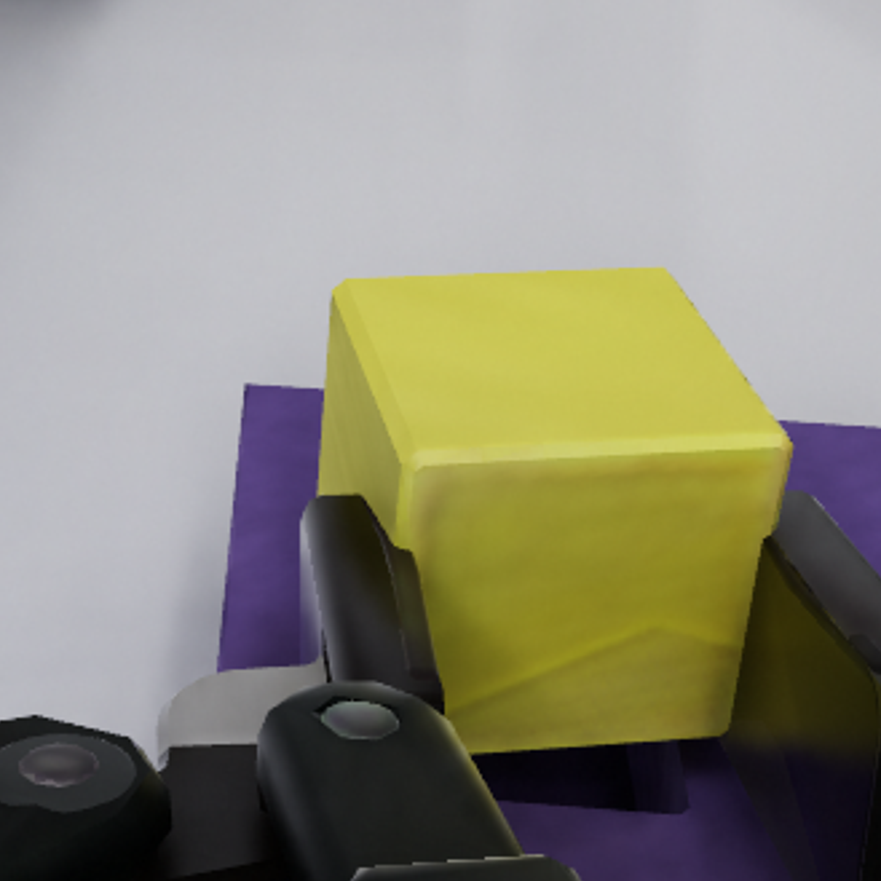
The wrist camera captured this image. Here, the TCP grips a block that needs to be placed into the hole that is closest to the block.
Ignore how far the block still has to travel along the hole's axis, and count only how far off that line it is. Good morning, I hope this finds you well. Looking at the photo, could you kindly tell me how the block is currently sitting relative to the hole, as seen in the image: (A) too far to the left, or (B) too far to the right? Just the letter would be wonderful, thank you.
B
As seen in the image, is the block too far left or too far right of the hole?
Too far right
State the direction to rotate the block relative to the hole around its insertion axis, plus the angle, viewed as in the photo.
clockwise, 12°
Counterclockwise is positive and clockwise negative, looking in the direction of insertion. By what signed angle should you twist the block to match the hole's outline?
-12°
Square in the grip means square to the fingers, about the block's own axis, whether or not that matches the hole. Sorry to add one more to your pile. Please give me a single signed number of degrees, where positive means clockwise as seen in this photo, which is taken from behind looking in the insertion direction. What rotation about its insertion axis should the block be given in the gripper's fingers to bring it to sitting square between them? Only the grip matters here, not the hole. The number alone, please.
7
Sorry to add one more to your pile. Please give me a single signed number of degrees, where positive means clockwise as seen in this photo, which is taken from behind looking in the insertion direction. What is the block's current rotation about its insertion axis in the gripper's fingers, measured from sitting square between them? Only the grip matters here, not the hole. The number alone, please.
-7
